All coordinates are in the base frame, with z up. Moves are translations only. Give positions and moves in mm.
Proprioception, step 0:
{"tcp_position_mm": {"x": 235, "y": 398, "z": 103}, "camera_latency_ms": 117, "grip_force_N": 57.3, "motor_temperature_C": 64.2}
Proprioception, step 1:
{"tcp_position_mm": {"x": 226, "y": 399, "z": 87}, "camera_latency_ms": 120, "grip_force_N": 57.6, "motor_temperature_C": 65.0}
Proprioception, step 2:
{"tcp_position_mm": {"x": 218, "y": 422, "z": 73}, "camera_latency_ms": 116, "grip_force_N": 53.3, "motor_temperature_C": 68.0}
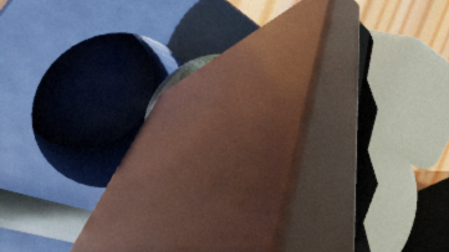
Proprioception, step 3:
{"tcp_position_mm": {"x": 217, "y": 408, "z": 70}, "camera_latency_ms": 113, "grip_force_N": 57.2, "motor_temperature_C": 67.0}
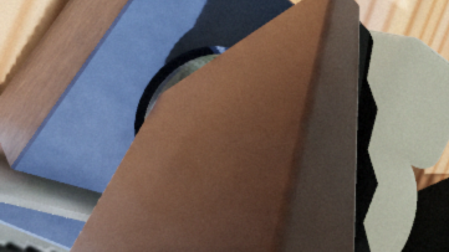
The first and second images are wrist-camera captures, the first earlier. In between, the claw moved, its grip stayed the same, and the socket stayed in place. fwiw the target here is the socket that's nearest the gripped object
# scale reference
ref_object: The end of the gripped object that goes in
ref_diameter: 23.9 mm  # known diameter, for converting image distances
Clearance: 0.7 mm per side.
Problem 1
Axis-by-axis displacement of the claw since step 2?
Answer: {"x": -1, "y": -14, "z": -3}
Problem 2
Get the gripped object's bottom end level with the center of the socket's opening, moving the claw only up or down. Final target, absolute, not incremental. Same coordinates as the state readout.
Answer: {"x": 217, "y": 408, "z": 66}
